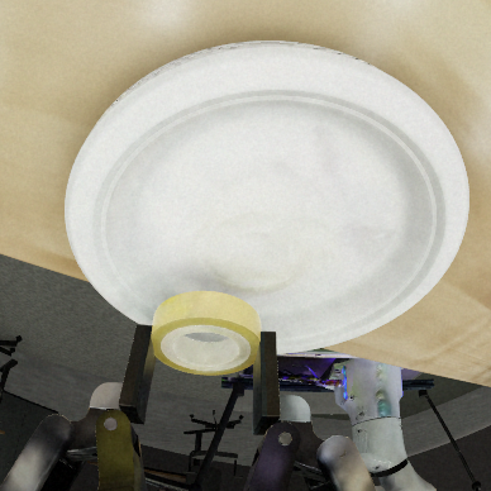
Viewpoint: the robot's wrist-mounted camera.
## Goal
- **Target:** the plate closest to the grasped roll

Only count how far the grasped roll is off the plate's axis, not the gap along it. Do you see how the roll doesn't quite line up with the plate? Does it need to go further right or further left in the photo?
It needs to go further right.

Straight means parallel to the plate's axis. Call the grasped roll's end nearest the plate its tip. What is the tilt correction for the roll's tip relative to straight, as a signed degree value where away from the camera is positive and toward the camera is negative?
-5°

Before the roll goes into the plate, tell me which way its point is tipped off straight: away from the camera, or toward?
Away

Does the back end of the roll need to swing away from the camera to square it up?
Yes

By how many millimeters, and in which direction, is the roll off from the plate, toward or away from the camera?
29.9 mm away from the camera
